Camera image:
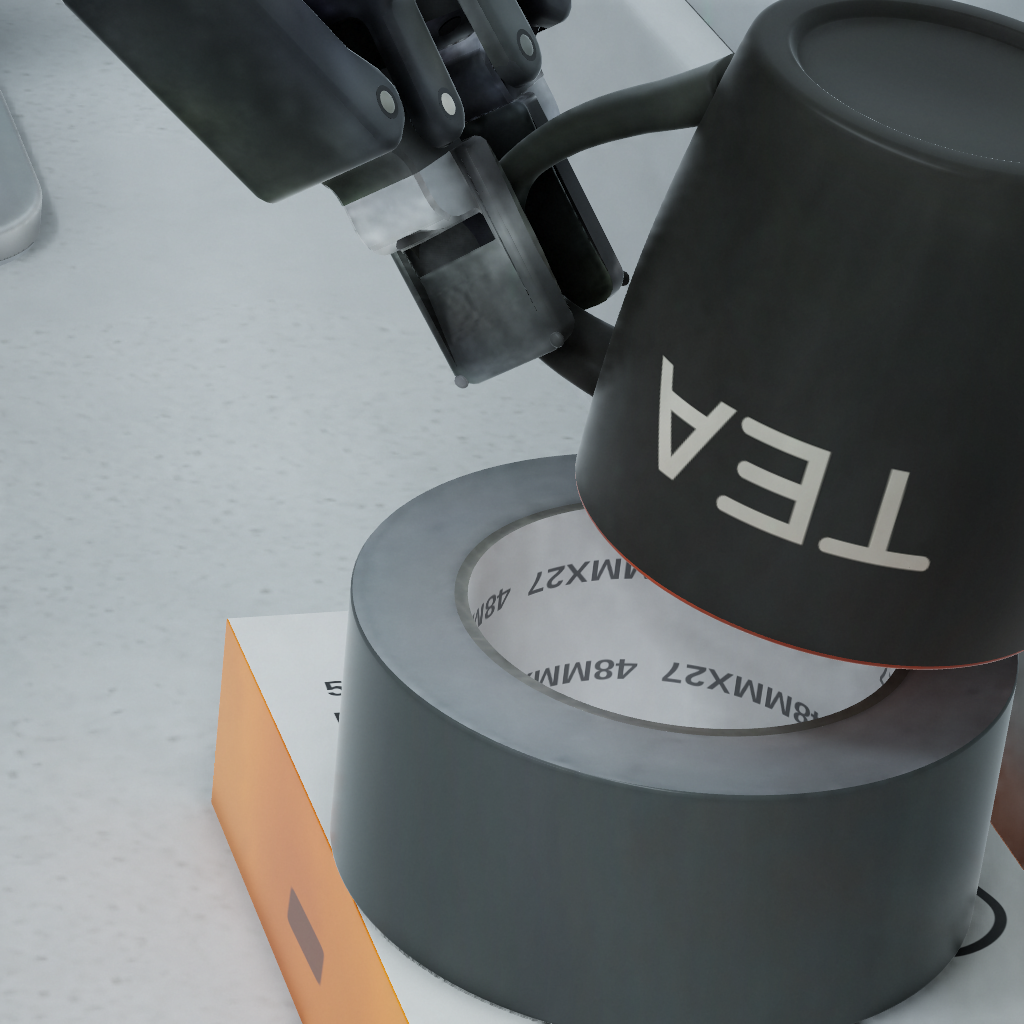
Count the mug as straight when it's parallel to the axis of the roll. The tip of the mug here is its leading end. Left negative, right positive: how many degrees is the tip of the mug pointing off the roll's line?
-7°
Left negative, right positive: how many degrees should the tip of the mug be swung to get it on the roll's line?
7°
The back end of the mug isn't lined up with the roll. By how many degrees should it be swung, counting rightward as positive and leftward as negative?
-7°
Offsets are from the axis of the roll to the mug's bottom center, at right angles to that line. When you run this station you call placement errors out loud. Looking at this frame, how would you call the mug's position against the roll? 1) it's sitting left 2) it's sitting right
2
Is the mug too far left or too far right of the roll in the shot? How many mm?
Right, 21.2 mm
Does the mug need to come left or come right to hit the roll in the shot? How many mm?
Left, 21.2 mm
